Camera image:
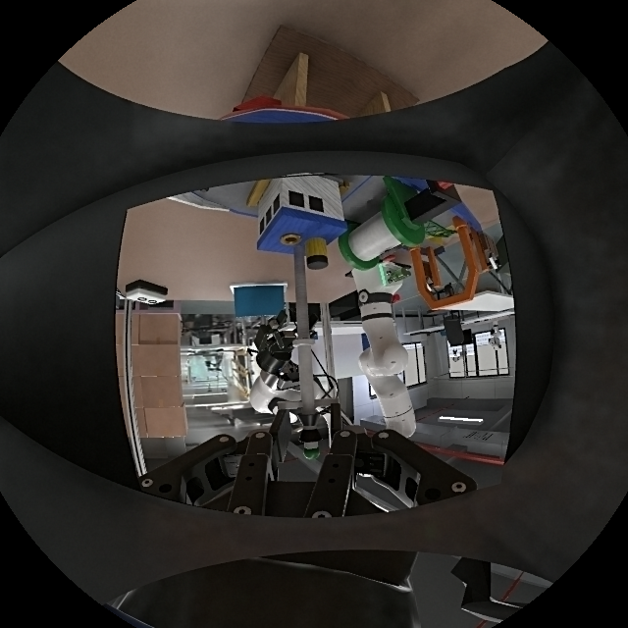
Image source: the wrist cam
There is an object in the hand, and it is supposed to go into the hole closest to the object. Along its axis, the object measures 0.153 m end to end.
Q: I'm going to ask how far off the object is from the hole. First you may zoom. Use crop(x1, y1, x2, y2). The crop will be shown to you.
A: crop(240, 210, 340, 310)
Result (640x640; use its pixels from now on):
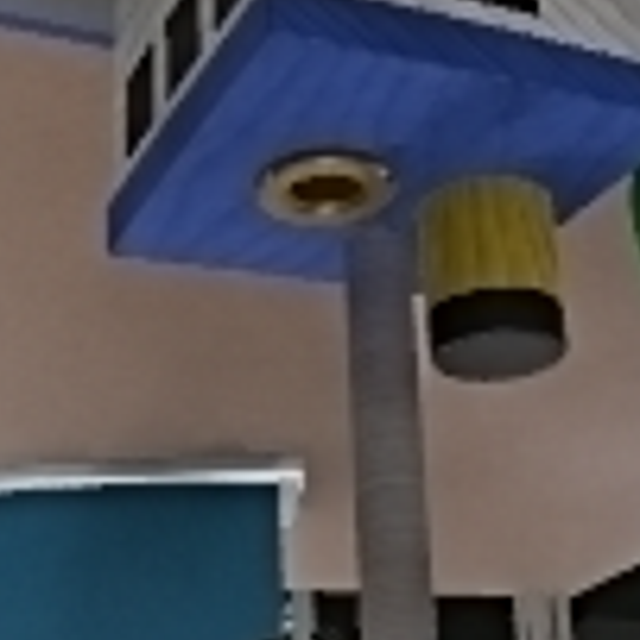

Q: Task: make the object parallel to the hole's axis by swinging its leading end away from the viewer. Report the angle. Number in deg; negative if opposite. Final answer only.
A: -5.0

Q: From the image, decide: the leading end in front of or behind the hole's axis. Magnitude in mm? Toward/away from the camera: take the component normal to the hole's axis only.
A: 0 mm

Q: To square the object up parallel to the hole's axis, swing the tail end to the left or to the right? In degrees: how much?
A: 1.1 degrees right

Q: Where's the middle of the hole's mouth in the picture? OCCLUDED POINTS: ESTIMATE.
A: [326, 195]

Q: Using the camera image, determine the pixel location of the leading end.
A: [376, 232]

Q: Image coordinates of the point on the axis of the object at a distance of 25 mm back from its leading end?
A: [386, 420]

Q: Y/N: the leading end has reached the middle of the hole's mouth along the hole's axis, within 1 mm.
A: no

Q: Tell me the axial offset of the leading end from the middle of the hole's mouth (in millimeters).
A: 5

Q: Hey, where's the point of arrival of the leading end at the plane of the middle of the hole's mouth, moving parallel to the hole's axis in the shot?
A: [373, 193]
